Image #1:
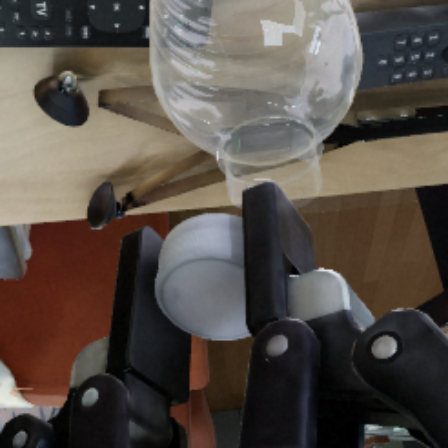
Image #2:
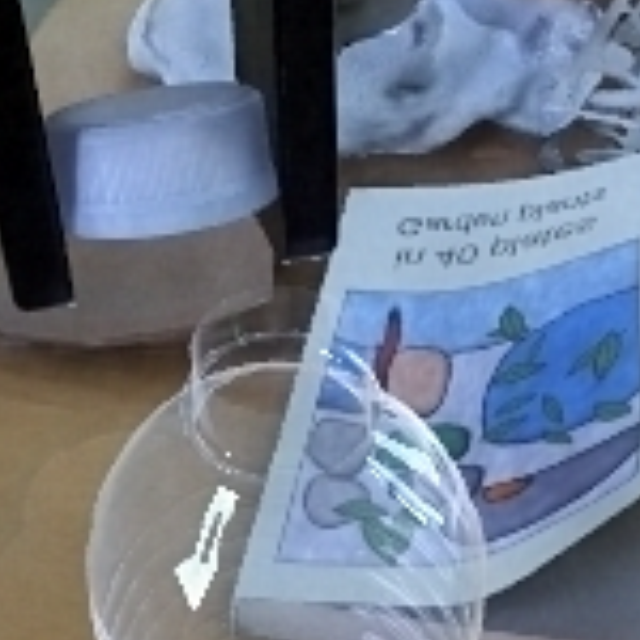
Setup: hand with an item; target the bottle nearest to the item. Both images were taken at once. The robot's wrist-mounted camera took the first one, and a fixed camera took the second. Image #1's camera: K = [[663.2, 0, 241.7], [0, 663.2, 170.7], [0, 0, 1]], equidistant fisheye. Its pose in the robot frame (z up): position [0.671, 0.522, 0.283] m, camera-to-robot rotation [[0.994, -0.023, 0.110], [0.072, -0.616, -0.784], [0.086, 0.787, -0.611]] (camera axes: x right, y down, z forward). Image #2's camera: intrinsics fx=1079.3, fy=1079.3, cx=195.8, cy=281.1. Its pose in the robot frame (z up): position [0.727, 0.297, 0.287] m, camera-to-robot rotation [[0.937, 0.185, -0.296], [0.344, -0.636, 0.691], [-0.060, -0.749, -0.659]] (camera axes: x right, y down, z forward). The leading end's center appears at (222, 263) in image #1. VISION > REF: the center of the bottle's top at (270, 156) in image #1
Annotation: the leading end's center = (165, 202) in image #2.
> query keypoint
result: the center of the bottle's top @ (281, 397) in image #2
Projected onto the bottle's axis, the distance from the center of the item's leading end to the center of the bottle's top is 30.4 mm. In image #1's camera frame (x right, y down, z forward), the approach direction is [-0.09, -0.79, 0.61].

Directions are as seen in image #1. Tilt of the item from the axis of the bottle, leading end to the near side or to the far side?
Far side

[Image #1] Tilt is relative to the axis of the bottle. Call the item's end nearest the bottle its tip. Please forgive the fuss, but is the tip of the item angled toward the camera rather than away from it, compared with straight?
No

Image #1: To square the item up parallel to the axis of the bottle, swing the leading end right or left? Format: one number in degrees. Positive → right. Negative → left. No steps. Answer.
-9

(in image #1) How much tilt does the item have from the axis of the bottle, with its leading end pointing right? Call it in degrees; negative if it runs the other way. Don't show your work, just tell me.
9

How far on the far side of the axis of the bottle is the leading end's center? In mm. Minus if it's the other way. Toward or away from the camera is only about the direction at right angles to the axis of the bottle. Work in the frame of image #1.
-1.7

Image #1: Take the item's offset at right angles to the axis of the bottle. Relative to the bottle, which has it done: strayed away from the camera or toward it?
toward
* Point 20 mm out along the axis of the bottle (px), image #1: (279, 221)
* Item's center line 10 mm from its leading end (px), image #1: (217, 293)
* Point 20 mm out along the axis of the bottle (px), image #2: (280, 287)
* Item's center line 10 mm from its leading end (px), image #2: (153, 121)
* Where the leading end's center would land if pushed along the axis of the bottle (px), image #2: (182, 376)
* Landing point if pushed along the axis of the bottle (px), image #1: (214, 158)
